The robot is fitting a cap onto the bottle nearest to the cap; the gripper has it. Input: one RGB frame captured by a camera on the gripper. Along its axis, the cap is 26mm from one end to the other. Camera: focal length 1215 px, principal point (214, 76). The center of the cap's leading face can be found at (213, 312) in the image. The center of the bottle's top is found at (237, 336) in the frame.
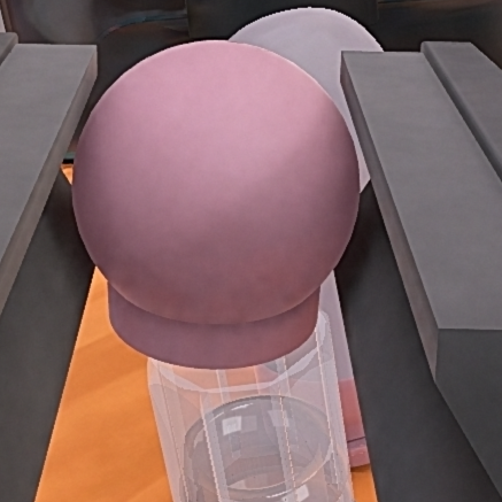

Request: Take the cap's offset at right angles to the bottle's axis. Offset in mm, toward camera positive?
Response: 2.4 mm
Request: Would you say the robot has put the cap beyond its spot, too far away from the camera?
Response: No
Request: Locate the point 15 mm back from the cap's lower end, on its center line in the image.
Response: (216, 163)
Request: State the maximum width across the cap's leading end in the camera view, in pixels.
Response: 210
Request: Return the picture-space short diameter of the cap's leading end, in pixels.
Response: 109
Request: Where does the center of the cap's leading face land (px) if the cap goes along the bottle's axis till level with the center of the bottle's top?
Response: (221, 355)
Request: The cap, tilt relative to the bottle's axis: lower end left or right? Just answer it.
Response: left
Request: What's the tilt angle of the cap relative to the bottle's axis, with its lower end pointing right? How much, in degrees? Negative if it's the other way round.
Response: -10
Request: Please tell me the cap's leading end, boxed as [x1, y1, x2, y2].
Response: [108, 261, 317, 371]
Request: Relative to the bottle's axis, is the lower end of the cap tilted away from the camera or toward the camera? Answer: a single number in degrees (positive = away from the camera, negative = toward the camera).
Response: -2
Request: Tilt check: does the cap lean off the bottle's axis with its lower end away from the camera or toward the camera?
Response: toward
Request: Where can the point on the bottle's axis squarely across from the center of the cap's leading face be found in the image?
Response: (229, 294)
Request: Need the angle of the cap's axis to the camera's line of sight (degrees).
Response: 59
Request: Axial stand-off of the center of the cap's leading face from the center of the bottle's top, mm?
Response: 4.8 mm
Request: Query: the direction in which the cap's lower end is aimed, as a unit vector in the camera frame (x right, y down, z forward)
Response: [-0.02, 0.94, 0.34]
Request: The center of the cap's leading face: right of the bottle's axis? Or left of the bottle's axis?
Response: left
